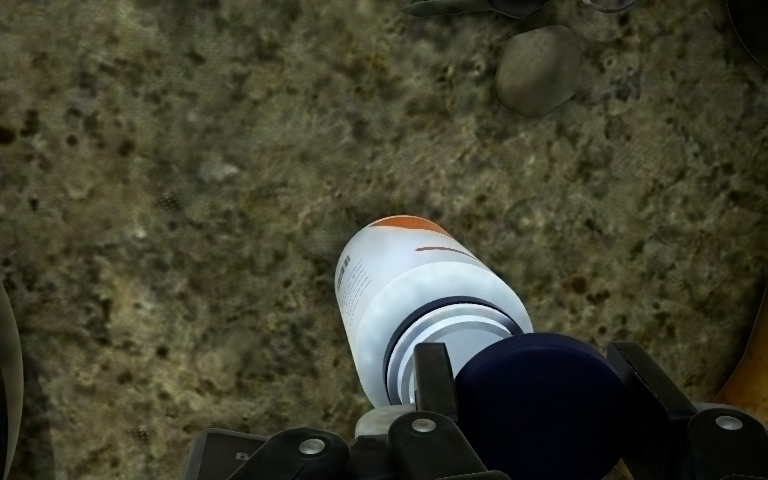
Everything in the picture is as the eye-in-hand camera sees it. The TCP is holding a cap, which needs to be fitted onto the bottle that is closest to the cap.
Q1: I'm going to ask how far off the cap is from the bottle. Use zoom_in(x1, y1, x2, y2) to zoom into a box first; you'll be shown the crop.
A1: zoom_in(300, 80, 700, 480)
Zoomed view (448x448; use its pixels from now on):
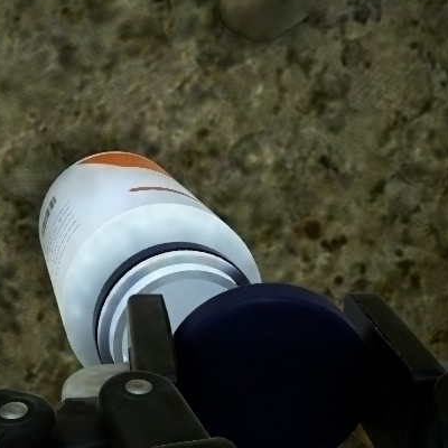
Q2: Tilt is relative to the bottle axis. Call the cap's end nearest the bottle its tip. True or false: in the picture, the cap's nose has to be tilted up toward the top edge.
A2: False
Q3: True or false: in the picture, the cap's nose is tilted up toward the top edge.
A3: True
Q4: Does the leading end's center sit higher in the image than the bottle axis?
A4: yes
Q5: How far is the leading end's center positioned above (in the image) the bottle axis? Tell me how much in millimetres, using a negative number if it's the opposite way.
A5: +3.1
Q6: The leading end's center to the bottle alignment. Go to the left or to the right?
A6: left
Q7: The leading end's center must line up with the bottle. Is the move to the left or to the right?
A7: left
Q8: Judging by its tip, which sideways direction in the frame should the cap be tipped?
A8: Left
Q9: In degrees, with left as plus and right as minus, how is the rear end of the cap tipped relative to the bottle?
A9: +8°
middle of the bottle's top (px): x=187, y=342
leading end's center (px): x=261, y=372
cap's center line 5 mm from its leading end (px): x=267, y=387
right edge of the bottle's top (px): x=261, y=337
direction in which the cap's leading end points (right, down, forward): [0.00, -0.34, 0.94]
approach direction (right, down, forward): [-0.14, -0.21, 0.97]
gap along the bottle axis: 22.7 mm
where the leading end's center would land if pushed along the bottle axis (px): x=226, y=326
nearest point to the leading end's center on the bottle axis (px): x=217, y=389
